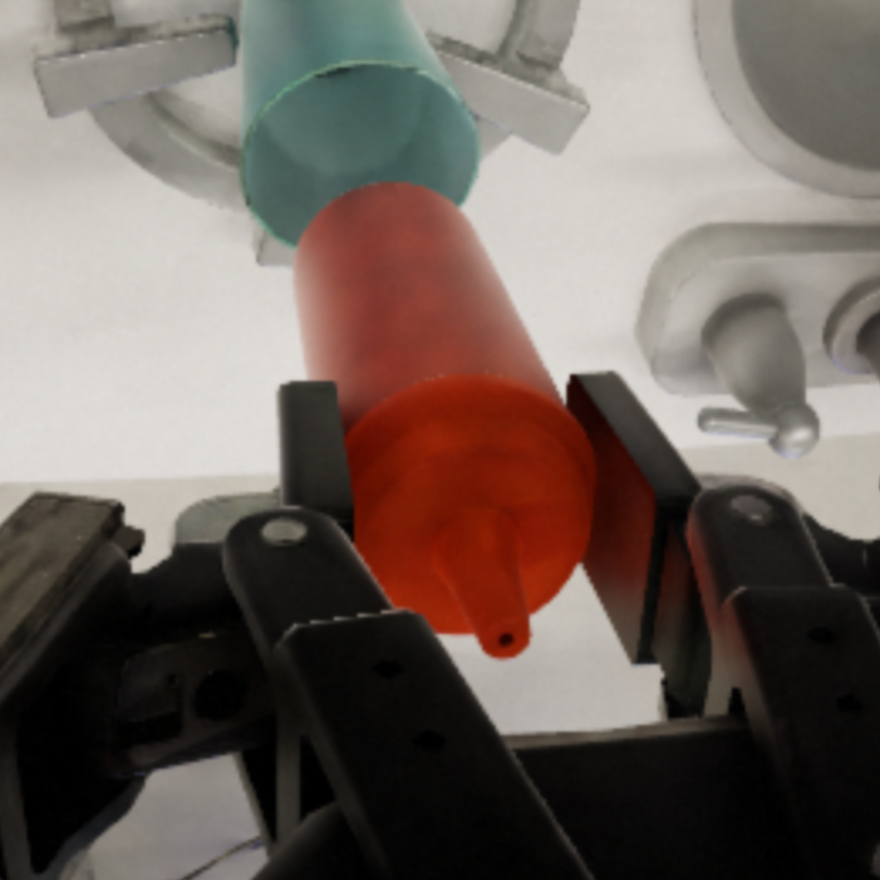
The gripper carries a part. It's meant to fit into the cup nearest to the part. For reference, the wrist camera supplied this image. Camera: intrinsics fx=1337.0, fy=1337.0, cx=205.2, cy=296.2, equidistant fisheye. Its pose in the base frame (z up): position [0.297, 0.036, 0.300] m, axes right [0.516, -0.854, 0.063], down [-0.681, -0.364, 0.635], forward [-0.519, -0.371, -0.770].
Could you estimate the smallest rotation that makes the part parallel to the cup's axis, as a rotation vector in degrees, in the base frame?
[13, -13, 0]
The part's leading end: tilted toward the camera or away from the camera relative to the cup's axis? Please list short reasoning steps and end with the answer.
Leading end at (388, 272)
50 mm back along its center line: (427, 391)
If it were straight, that would be at (442, 477)
The difference has a component of 73.2 px toward the camera
At about 4.54 px/mm, that's 73.2 / 4.54 = 16.1 mm
Its rear end leans asin(16.1 / 50) = 19° that way, so its leading end points away from the camera
=> Away
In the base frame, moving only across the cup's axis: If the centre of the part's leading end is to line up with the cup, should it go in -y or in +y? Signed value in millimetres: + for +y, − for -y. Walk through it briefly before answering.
Move right ≈ 0.5 mm, along [0.74, -0.67, 0.00]
Move away from the camera ≈ 0.0 mm, along [-0.67, -0.74, 0.00]
y: 0.5 × -0.67 + 0.0 × -0.74 = -0.3 mm
=> -0.3
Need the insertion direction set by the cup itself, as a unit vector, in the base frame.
[0.00, 0.00, -1.00]
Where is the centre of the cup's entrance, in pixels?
(361, 165)
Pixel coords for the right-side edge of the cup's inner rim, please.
(474, 134)
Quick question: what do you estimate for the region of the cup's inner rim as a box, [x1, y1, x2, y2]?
[244, 65, 475, 256]
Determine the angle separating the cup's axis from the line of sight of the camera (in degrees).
35°
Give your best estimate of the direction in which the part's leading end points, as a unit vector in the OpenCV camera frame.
[0.01, -0.36, 0.93]
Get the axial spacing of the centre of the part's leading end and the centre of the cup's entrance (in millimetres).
34.4 mm
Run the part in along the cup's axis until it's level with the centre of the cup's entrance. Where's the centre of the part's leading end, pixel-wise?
(359, 166)
